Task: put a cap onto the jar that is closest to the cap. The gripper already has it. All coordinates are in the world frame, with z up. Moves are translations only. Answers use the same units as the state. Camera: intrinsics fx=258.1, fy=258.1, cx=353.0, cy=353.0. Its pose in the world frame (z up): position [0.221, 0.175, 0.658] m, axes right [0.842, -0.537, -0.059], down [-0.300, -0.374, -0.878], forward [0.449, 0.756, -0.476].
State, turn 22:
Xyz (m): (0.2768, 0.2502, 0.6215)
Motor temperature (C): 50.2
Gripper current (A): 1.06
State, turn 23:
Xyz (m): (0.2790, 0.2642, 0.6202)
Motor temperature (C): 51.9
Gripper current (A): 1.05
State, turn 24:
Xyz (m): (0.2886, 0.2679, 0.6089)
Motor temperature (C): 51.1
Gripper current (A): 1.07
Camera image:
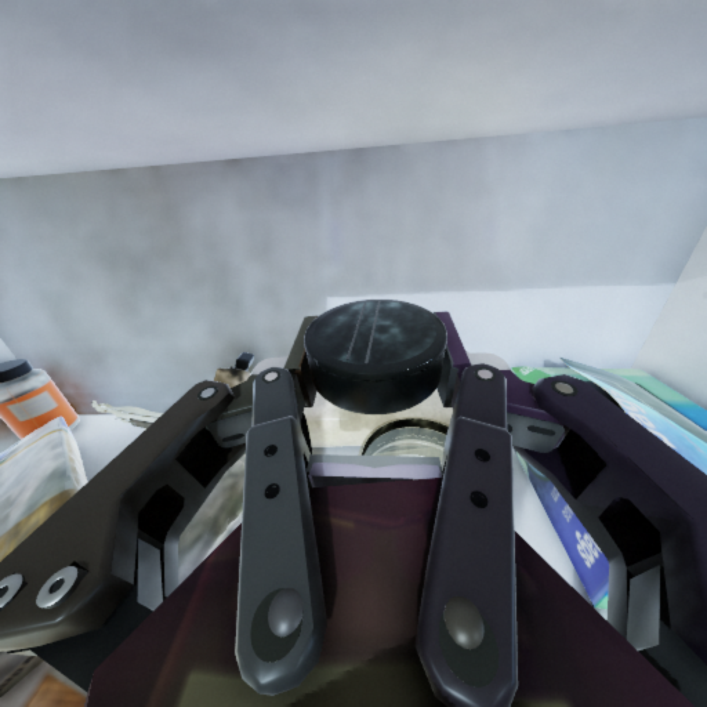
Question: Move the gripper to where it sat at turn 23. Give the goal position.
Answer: (0.2790, 0.2642, 0.6202)

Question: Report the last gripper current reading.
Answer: 1.07 A
